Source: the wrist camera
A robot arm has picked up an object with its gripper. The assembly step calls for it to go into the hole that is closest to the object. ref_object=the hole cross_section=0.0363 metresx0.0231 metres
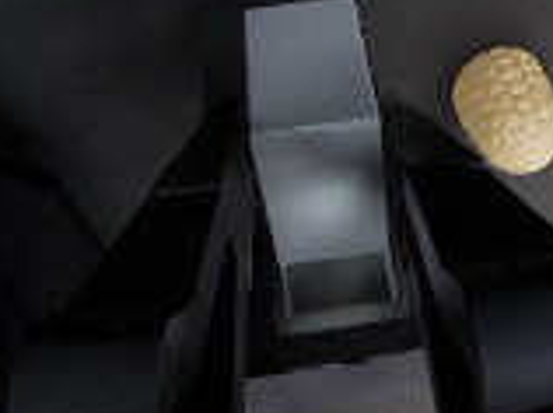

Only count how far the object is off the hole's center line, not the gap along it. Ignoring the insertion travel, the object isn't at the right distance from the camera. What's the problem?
It's too far from the camera.
